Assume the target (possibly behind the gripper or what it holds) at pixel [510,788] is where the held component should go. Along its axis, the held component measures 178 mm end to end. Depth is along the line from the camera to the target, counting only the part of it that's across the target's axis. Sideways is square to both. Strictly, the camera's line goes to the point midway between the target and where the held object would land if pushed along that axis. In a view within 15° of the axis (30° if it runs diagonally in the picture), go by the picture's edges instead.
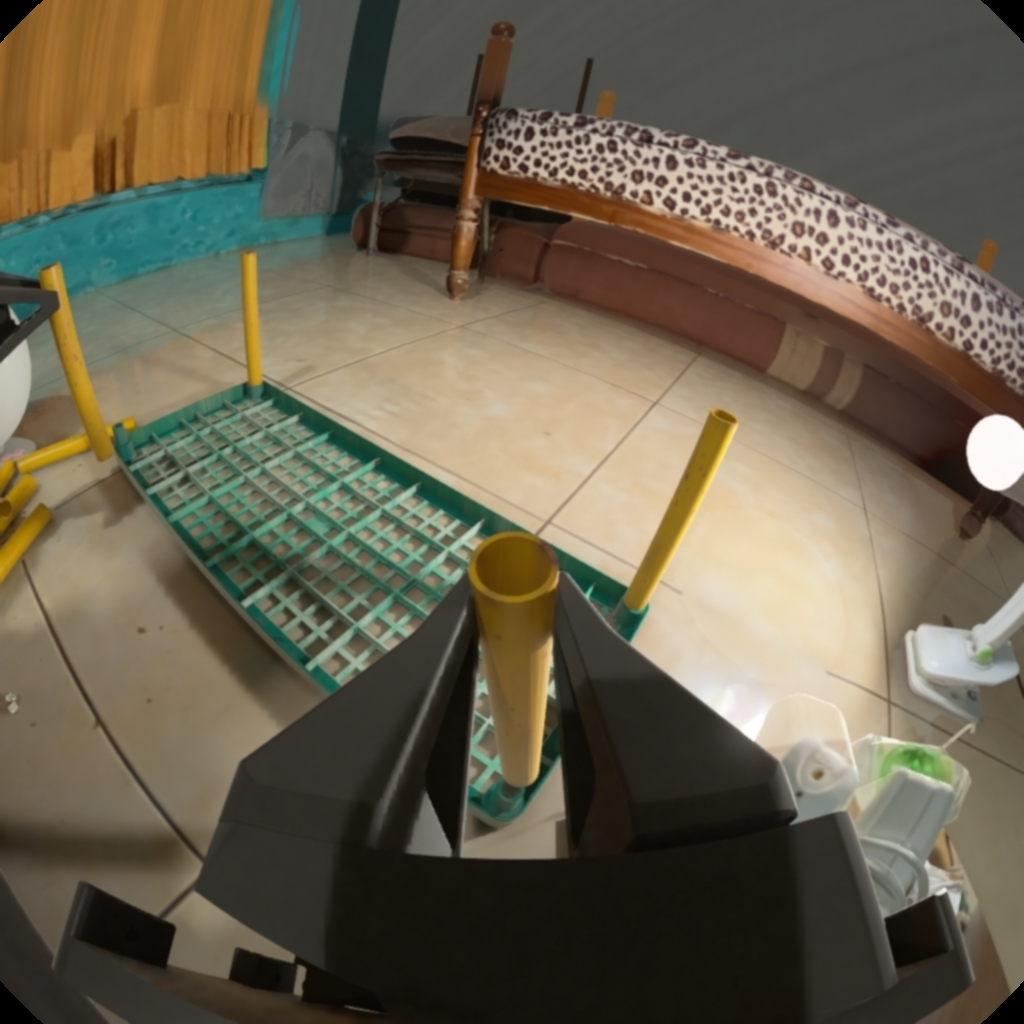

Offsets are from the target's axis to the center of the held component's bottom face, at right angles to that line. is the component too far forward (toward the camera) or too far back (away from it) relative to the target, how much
too far back, 8.0 mm
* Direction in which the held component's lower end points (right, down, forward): [0.02, 0.71, 0.71]
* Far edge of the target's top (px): [517, 777]
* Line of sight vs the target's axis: 20°
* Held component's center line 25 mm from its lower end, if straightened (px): [529, 753]

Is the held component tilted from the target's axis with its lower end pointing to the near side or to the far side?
Far side

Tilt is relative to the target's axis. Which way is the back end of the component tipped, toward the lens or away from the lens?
Toward the lens
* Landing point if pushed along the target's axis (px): [516, 776]
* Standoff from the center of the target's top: 11.5 mm
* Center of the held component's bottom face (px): [520, 770]

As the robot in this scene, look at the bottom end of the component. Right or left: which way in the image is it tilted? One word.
right

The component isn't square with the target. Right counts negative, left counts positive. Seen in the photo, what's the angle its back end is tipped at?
7°
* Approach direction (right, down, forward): [-0.17, 0.76, 0.63]
